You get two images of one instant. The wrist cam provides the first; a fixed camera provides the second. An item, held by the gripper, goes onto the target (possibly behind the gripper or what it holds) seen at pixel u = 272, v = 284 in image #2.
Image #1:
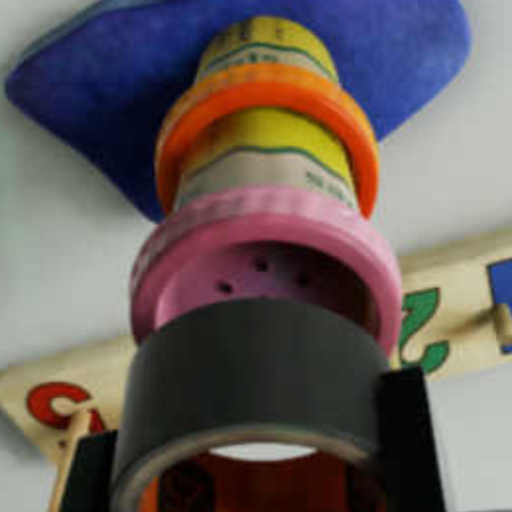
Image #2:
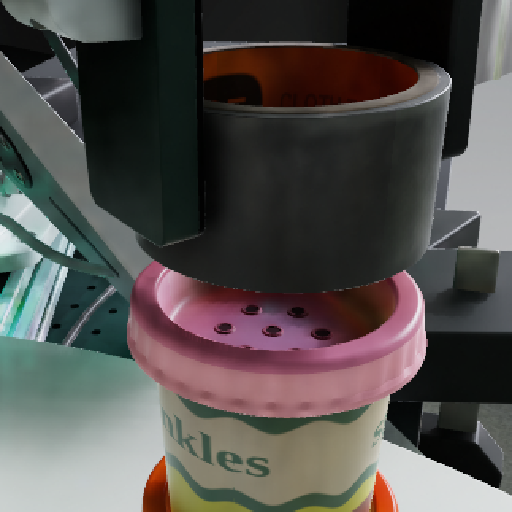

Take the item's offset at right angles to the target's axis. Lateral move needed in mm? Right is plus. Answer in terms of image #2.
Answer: -0.9 mm
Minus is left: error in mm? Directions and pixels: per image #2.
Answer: 0.9 mm
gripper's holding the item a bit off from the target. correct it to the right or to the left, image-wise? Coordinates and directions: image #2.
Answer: to the left
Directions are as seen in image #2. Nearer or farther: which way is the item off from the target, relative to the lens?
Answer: Nearer
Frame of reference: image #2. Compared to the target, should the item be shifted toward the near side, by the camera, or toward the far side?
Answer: Toward the far side, 3.6 mm.
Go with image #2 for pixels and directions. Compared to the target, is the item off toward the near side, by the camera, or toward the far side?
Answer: Toward the near side, 3.6 mm.
